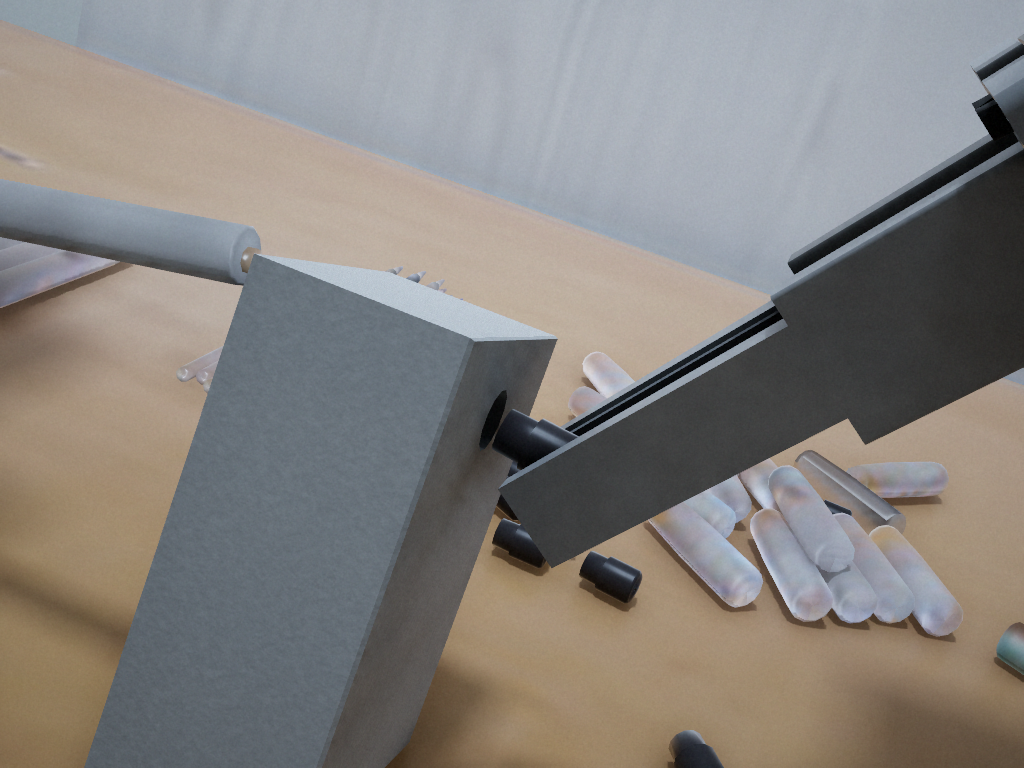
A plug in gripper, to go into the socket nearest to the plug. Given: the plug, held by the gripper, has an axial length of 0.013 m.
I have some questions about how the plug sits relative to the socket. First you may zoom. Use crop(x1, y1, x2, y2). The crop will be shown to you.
crop(460, 360, 580, 480)
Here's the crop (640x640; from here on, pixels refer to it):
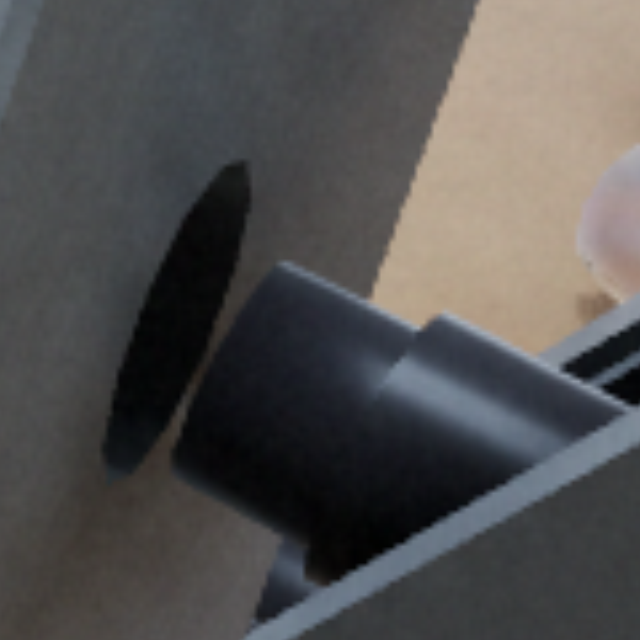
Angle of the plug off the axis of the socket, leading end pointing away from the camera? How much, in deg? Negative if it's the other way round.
-3
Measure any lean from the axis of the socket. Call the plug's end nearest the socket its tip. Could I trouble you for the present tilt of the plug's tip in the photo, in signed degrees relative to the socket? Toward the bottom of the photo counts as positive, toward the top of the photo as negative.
-5°
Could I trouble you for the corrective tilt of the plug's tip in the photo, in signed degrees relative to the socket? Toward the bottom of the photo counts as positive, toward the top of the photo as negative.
+5°
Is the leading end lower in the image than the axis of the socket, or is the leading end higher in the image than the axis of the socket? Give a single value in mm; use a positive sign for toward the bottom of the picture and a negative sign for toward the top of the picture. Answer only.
0.7
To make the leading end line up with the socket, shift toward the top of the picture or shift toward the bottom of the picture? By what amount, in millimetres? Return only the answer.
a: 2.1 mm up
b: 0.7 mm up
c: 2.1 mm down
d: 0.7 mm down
b
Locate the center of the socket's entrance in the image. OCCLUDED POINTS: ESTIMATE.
[177, 321]
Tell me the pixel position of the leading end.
[228, 368]
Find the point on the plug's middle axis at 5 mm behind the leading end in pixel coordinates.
[391, 453]
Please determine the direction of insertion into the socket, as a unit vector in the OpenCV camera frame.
[-0.91, -0.36, 0.21]
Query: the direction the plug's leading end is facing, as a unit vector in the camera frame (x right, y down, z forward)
[-0.88, -0.45, 0.16]
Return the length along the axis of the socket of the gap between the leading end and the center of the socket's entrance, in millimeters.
1.9 mm
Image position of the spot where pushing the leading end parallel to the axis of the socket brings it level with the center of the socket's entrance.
[166, 342]
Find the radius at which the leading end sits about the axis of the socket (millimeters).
0.7 mm
